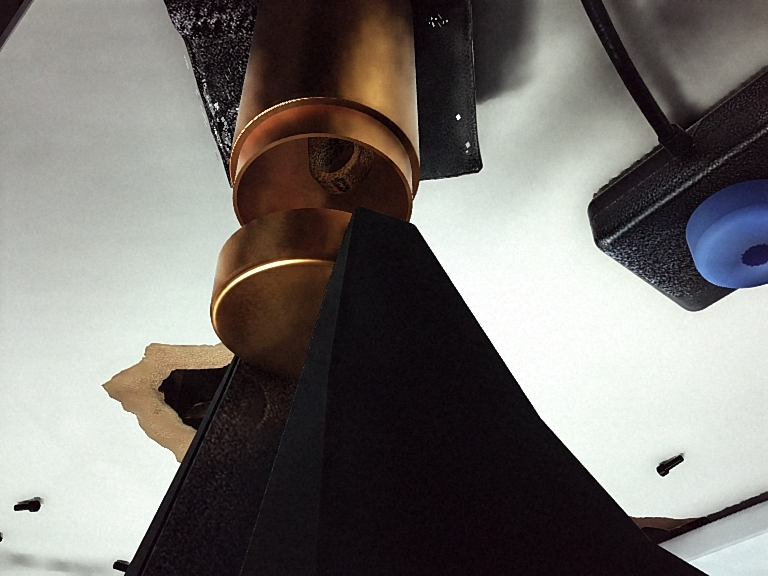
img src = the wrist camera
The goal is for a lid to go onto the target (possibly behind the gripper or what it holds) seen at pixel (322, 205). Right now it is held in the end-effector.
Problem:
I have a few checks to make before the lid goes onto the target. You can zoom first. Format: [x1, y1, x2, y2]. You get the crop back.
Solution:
[100, 60, 470, 430]
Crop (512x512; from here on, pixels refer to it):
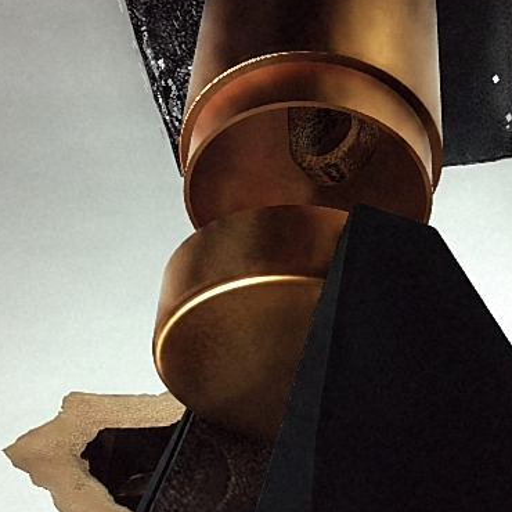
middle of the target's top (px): (308,201)
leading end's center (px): (301,299)
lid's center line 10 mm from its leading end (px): (297,366)
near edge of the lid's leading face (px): (307,203)
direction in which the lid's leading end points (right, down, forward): [0.00, -0.78, 0.62]
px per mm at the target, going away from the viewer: 6.1
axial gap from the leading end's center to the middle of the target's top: 10.2 mm
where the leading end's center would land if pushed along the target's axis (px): (305,240)
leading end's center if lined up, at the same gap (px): (304,261)

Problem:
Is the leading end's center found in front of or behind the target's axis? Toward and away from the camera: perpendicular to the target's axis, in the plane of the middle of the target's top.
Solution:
behind

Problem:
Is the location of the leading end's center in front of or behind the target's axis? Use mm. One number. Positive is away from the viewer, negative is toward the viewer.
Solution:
6.6

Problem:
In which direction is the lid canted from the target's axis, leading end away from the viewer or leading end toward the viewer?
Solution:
toward
